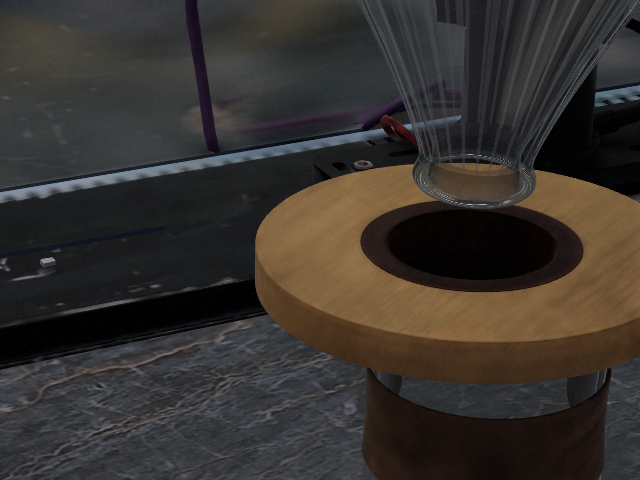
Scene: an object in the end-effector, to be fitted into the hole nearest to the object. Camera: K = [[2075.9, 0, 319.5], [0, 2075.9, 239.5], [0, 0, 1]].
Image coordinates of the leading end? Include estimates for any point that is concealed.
[473, 181]
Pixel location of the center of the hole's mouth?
[471, 243]
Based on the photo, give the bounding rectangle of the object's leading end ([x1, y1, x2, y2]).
[412, 153, 535, 210]
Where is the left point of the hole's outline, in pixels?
[387, 238]
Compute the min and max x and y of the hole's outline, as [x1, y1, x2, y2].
[387, 209, 555, 279]
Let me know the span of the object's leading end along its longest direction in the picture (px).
124 px
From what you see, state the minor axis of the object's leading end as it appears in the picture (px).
57 px
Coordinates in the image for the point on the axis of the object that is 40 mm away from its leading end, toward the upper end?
[487, 45]
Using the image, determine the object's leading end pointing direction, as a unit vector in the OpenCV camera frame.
[-0.05, 0.87, 0.49]
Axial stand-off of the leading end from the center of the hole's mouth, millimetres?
21 mm
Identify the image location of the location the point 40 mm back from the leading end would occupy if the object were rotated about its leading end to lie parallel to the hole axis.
[481, 40]
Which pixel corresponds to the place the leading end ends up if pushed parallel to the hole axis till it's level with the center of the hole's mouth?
[470, 250]
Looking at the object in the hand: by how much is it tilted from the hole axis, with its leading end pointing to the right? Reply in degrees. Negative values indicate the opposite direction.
-3
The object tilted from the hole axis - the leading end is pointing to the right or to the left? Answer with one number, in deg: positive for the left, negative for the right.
3
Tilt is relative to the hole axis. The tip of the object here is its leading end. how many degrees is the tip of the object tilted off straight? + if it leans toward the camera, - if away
-5°
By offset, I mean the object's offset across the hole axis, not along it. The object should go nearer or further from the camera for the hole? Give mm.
Further, 5 mm.
